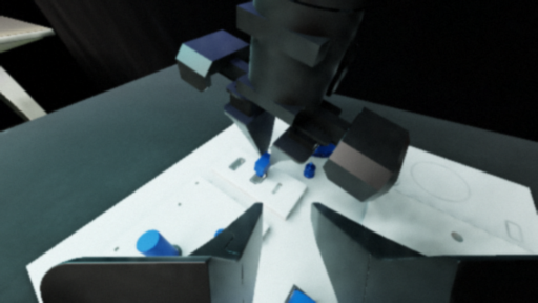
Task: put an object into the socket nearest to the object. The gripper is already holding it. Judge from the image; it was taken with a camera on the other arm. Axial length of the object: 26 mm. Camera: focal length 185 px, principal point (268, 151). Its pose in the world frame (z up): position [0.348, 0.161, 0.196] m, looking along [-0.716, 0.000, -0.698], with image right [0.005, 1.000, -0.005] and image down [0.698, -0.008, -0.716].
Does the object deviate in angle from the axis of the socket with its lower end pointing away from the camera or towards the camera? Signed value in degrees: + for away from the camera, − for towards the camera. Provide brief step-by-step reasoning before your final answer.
If it were straight, the object would be seen about 40° from end-on
It's seen about 32° from end-on
Its tail end leans 40 - 32 = 8° towards the camera, so its lower end points away from the camera
So: 8

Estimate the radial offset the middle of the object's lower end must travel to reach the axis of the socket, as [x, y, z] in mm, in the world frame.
[4.3, -4.1, 0.0]

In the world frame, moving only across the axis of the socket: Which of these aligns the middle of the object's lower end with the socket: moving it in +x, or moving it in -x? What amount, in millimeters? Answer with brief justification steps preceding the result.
Move right ≈ -4.4 mm, along [-0.07, 1.00, 0.00]
Move away from the camera ≈ -4.0 mm, along [-1.00, -0.07, 0.00]
x: -4.4 × -0.07 + -4.0 × -1.0 = 4.3 mm
So: 4.3 mm +x

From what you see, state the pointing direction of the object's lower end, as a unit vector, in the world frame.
[-0.14, -0.13, -0.98]

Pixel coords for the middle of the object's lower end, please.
(262, 171)

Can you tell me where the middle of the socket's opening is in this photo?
(259, 176)

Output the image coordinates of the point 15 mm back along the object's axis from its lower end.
(263, 165)

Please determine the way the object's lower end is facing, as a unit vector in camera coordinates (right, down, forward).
[-0.12, 0.61, 0.79]

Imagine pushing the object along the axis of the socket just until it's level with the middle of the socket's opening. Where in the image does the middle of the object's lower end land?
(262, 174)

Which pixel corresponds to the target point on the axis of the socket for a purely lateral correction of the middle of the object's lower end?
(259, 174)

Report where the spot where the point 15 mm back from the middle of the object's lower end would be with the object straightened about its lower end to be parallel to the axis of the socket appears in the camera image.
(262, 163)
